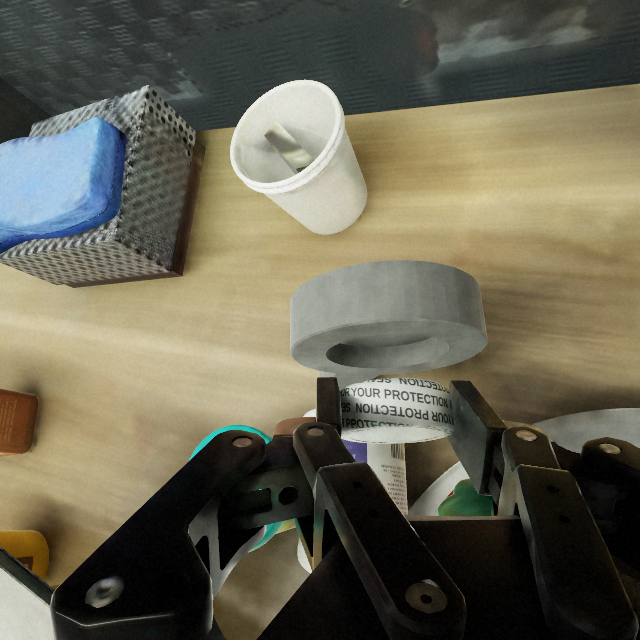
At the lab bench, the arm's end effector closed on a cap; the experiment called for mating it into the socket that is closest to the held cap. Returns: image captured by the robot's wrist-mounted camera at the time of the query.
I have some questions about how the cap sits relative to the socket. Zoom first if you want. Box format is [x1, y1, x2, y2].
[260, 290, 510, 540]
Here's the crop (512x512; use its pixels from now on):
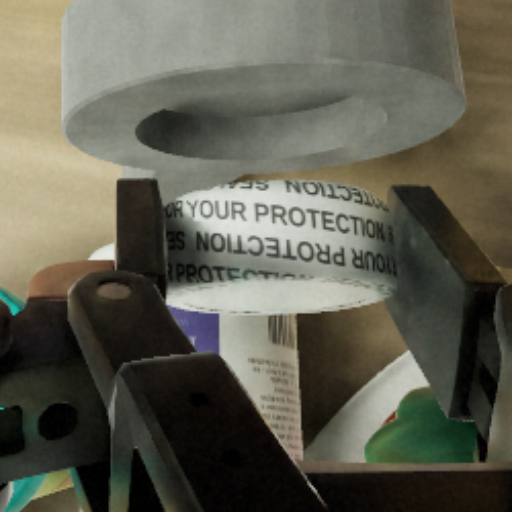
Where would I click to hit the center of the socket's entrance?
x=259, y=129
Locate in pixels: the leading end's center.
x=270, y=208
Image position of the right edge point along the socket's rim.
x=386, y=121
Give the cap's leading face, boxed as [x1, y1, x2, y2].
[157, 176, 386, 233]
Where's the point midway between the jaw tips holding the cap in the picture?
x=267, y=232
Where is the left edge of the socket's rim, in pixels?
x=136, y=137
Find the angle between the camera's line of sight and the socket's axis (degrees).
74°
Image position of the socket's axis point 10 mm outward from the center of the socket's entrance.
x=263, y=182
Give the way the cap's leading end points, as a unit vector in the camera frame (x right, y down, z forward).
[-0.01, -0.92, 0.39]
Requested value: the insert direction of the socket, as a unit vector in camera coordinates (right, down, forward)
[-0.02, -0.94, 0.34]
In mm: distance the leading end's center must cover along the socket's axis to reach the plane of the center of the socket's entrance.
15.8 mm
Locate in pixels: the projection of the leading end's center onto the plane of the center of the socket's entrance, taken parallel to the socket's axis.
x=263, y=119
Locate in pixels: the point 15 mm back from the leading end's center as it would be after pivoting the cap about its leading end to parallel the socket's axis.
x=276, y=297
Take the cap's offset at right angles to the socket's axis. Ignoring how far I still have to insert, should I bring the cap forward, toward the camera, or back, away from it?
I should bring it back.
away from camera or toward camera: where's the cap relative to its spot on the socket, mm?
toward camera, 6.1 mm
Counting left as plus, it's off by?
-0.9 mm
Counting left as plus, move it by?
0.9 mm
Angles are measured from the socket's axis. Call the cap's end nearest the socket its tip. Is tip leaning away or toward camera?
away
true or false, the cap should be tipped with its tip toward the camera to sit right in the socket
true
